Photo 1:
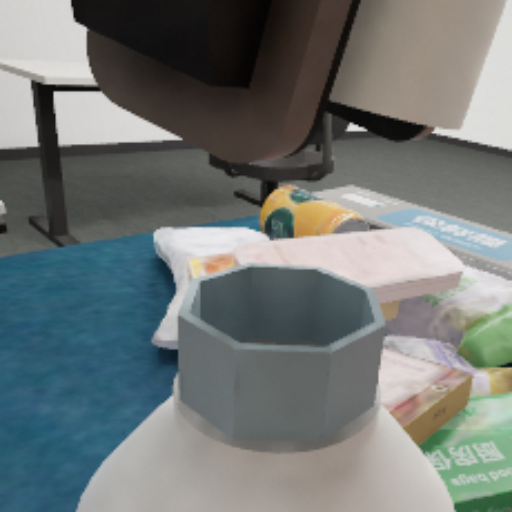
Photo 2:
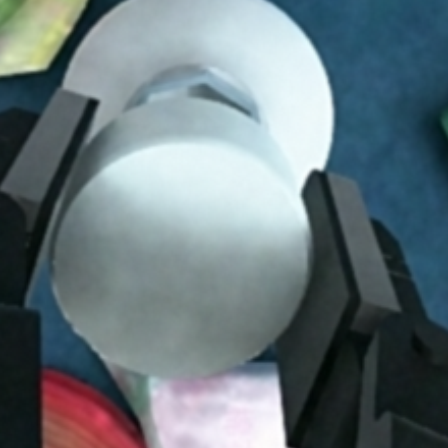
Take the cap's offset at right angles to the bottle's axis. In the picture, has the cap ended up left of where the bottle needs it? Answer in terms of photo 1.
No
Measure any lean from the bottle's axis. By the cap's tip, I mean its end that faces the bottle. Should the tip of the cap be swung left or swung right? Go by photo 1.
It should be swung right.
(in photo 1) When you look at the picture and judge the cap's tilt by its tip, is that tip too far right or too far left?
The tip is too far left.
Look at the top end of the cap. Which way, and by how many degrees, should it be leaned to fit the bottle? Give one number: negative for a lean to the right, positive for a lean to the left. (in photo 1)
+10.7°
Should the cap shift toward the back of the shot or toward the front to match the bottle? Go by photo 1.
Toward the back
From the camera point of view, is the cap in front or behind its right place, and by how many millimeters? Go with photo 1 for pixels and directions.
In front, 1 mm
